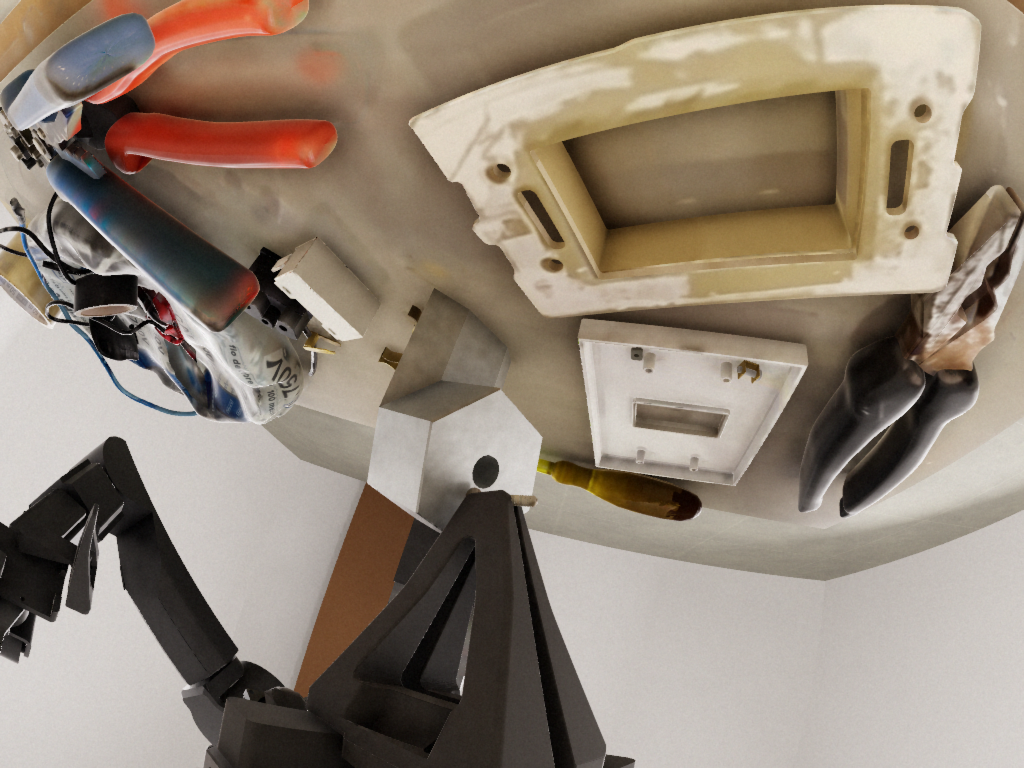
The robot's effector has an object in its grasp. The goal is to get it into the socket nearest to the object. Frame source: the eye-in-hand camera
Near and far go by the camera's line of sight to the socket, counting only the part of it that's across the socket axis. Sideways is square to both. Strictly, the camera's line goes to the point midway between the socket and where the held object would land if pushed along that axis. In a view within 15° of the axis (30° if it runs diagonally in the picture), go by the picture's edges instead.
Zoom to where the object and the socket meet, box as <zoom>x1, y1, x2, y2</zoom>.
<zoom>390, 430, 540, 580</zoom>
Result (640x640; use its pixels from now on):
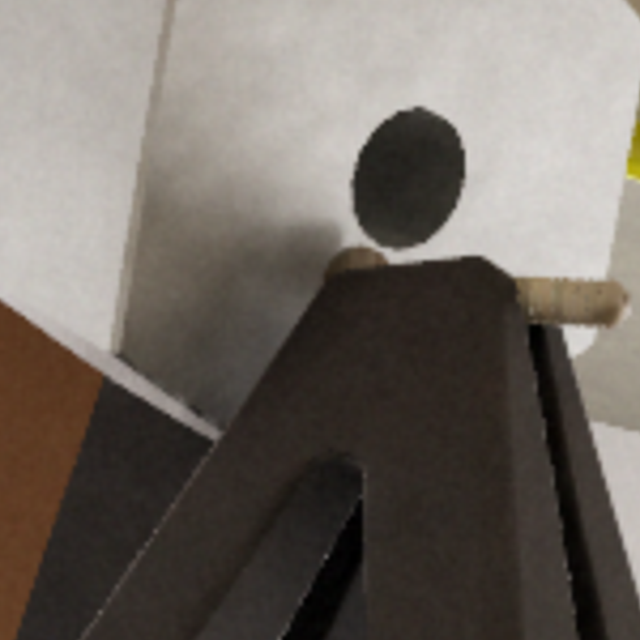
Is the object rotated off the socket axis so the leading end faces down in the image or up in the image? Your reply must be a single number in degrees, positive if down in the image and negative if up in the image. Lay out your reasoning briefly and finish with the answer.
Leading end at (345, 288)
20 mm back along its center line: (569, 302)
If it were straight, that would be at (537, 370)
The difference has a component of 75.2 px up in the image
At about 15.61 px/mm, that's 75.2 / 15.61 = 4.8 mm
Its rear end leans asin(4.8 / 20) = 14° that way, so its leading end points down in the image
Answer: 14
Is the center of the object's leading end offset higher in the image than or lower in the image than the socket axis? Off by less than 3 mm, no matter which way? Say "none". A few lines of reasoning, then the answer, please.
Leading end at (345, 288), socket at (409, 179)
Gap along the axis ≈ 1.0 mm
Pushed straight in, it lands at (337, 285)
Its miss has a component of 125.3 px down in the image
Scale that way ≈ 13.87 px/mm
Offset = 125.3 / 13.87 = 9.0 mm
Answer: Lower
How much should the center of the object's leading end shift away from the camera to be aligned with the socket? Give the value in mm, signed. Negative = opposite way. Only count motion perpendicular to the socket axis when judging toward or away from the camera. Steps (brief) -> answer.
Leading end at (345, 288), socket at (409, 179)
Gap along the axis ≈ 1.0 mm
Pushed straight in, it lands at (337, 285)
Its miss has a component of 28.4 px closer to the camera
Scale that way ≈ 10.52 px/mm
Offset = 28.4 / 10.52 = 2.7 mm
Answer: 2.7
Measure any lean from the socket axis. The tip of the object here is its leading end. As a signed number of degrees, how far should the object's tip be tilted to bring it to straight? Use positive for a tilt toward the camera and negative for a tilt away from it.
-3°
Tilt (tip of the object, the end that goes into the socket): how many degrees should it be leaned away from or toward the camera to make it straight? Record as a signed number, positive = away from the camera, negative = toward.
3°
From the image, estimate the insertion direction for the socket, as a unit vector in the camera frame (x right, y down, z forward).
[-0.67, -0.08, 0.74]
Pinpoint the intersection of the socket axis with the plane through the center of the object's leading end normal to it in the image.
(418, 182)
